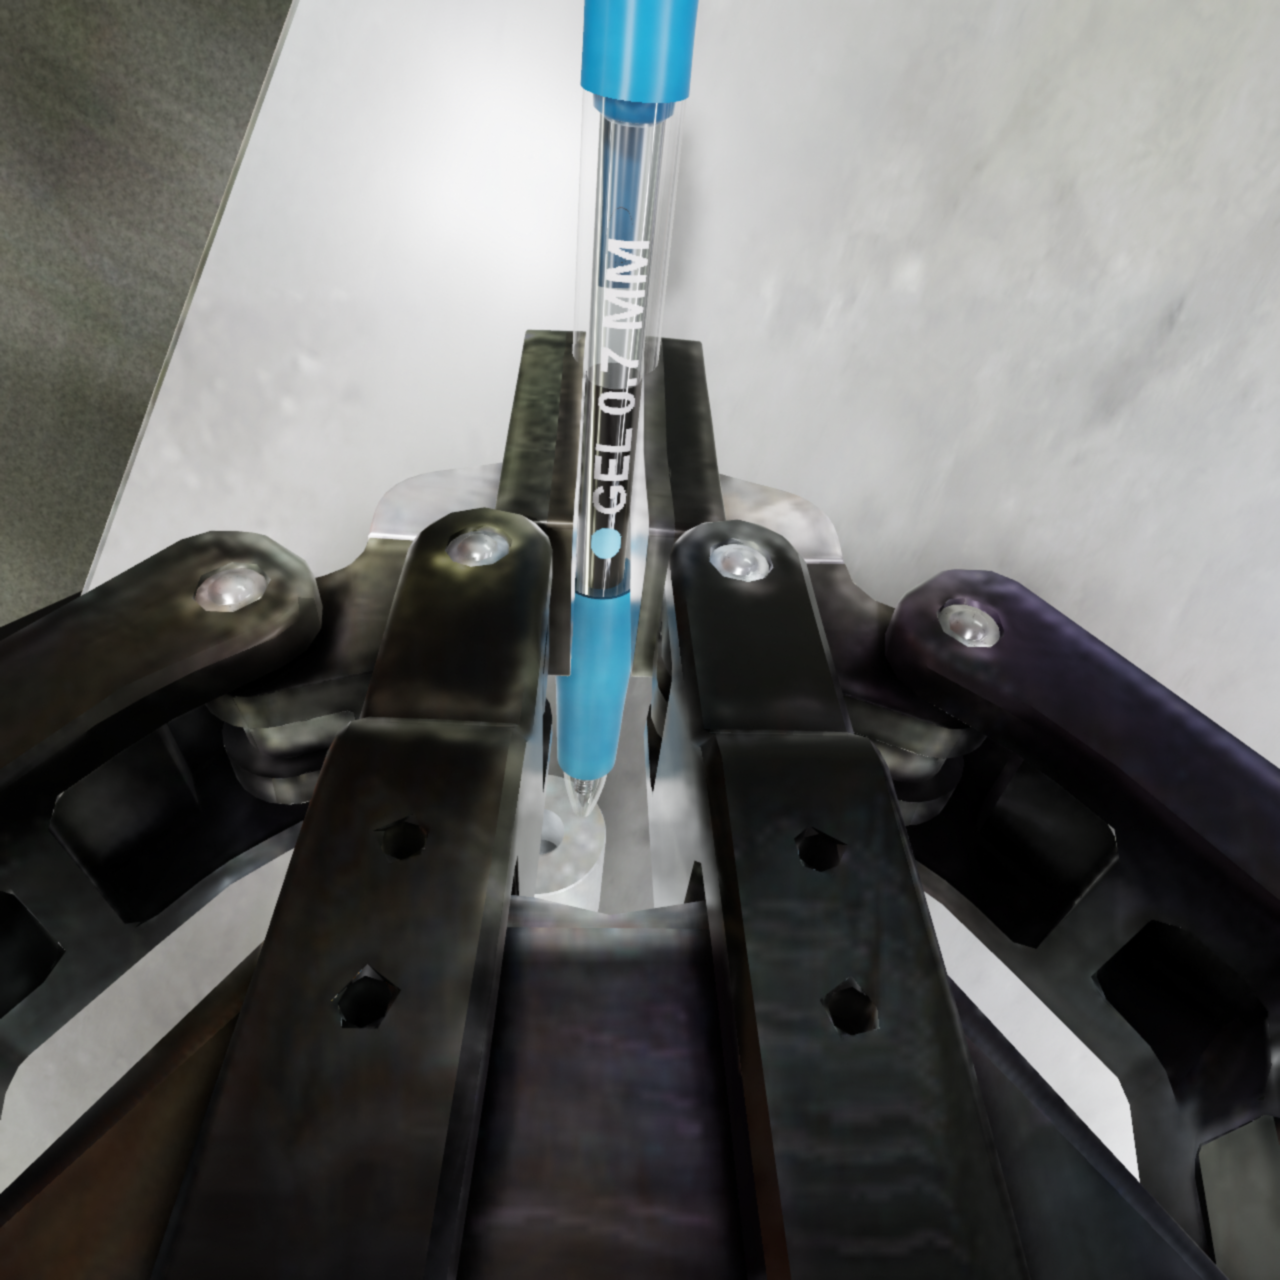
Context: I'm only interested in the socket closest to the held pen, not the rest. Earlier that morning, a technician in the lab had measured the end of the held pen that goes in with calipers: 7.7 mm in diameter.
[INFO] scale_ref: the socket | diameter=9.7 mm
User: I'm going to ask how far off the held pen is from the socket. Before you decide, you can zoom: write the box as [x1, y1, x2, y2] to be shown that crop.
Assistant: [460, 680, 680, 900]
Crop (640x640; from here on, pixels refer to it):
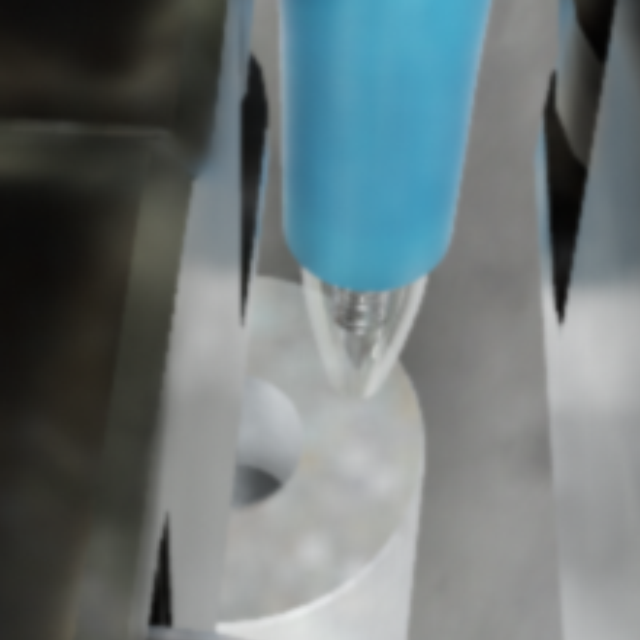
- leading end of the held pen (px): [357, 375]
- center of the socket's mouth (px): [228, 439]
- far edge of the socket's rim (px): [231, 373]
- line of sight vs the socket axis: 28 deg
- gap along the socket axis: 9 mm
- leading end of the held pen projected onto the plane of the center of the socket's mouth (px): [353, 446]
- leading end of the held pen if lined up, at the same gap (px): [227, 368]
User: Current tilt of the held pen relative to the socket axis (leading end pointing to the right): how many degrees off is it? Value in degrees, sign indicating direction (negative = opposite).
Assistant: -1
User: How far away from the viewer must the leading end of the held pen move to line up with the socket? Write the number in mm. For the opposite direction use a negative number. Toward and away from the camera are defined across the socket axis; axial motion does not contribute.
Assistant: 0
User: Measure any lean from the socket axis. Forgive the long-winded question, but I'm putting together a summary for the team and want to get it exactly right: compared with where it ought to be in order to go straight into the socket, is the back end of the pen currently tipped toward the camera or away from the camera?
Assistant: Away
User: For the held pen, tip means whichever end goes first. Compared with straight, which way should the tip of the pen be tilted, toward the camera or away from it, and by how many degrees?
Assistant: Away from the camera, 7°
